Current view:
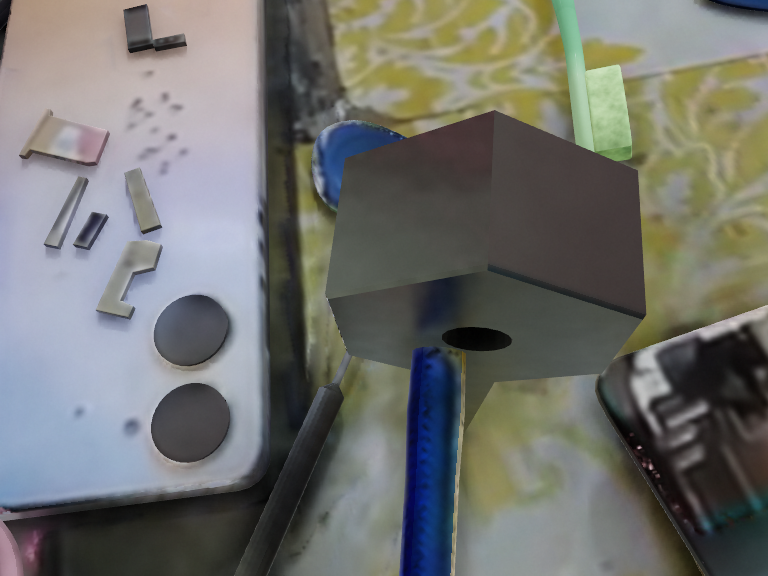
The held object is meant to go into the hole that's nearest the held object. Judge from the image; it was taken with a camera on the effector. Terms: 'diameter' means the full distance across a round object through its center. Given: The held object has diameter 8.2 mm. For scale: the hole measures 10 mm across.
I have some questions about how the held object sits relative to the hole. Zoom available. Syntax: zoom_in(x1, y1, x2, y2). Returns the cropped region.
zoom_in(280, 276, 580, 576)
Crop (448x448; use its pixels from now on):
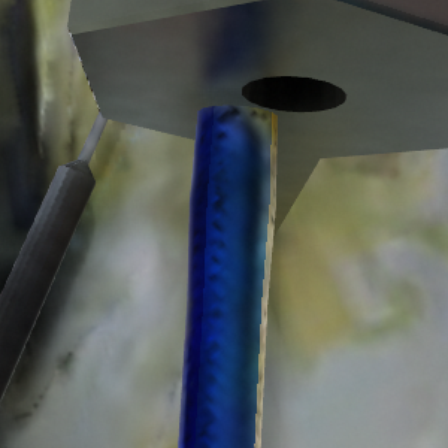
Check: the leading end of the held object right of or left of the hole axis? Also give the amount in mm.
5 mm left
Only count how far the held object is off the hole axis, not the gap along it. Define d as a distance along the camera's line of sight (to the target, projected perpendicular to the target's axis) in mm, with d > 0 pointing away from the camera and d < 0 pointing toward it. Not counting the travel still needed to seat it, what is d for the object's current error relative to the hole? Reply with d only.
3
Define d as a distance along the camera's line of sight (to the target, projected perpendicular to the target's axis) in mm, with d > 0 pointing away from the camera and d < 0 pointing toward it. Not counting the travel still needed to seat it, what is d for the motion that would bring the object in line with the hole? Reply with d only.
-3
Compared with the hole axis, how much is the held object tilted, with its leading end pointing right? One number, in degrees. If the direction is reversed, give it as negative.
-1
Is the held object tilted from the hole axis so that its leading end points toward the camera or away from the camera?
Toward
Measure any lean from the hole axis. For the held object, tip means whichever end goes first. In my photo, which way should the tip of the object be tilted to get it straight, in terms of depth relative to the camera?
Away from the camera
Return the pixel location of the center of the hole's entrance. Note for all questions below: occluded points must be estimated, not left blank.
(293,95)
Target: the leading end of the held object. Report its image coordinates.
(237,115)
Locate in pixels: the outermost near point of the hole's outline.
(296,76)
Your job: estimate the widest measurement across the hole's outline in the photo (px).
105
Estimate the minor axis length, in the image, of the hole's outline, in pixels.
35
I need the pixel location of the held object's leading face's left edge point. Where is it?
(196,113)
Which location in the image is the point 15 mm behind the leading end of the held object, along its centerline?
(228,270)
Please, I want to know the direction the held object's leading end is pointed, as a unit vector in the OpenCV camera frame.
[0.08, -0.94, 0.33]
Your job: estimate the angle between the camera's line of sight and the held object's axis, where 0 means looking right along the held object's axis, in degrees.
76
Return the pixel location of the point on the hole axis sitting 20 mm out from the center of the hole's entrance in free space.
(283,308)
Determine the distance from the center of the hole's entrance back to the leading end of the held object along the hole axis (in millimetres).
1
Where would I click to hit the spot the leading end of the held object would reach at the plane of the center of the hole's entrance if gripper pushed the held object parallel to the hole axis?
(238,102)
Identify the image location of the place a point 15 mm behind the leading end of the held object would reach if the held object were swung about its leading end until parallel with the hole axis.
(226,268)
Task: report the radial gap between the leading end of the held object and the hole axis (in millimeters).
6
